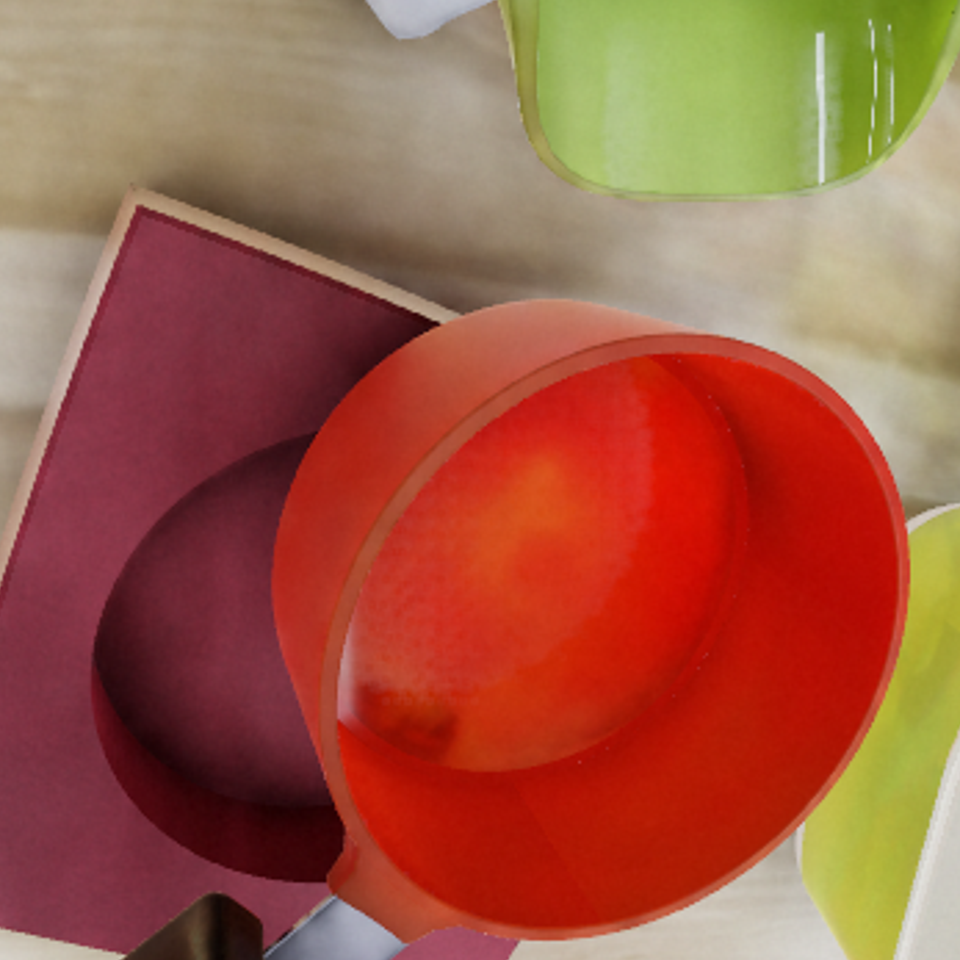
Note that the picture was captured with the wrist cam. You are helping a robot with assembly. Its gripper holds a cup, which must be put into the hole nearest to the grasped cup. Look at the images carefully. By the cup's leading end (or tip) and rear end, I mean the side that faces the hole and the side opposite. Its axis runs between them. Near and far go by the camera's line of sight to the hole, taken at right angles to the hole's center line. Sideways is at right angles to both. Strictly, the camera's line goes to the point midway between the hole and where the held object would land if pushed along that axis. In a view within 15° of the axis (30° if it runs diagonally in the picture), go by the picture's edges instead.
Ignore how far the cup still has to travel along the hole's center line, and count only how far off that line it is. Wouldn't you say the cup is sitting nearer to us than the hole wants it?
Yes

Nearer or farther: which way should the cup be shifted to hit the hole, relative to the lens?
Farther

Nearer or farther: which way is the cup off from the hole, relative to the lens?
Nearer

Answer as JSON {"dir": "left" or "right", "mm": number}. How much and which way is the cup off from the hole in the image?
{"dir": "right", "mm": 29}

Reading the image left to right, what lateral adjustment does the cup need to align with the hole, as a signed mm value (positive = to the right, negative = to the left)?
-29 mm

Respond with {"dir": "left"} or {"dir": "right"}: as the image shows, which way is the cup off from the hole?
{"dir": "right"}

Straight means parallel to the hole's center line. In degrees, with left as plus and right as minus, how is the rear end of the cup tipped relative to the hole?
-3.4°

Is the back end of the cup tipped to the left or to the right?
right

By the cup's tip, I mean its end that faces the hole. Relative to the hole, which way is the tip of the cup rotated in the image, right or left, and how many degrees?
Left, 3.4 degrees
